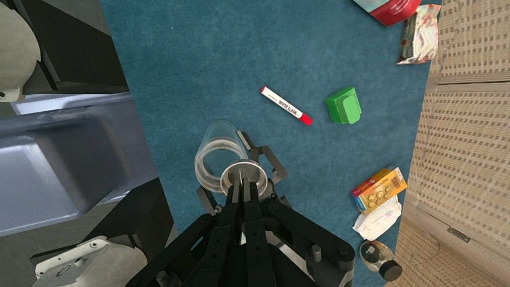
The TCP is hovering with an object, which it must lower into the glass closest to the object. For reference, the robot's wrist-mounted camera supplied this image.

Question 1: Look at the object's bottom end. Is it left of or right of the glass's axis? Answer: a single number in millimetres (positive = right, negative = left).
24.8

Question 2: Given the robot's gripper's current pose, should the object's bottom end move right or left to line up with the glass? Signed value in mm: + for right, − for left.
-24.8

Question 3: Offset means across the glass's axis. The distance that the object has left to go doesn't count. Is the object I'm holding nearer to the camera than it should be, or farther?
It's farther than it should be.

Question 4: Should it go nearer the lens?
Yes

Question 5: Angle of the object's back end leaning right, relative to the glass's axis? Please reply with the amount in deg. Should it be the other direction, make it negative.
-7

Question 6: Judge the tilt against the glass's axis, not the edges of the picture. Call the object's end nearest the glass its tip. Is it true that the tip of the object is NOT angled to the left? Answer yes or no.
yes

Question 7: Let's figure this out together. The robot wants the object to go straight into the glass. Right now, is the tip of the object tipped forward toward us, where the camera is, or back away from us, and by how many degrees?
Forward toward us, 6 degrees.

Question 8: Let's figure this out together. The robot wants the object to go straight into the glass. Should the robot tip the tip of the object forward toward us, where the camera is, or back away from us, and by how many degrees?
Back away from us, 6 degrees.

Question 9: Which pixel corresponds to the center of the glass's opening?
(222, 170)

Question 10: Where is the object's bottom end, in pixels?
(244, 175)

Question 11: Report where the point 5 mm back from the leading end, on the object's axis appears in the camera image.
(244, 177)

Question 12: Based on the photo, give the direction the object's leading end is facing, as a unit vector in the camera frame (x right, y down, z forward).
[-0.07, -0.38, 0.92]

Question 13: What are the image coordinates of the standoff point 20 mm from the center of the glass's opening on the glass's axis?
(221, 178)

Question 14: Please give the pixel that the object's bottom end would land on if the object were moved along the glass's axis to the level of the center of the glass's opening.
(242, 170)
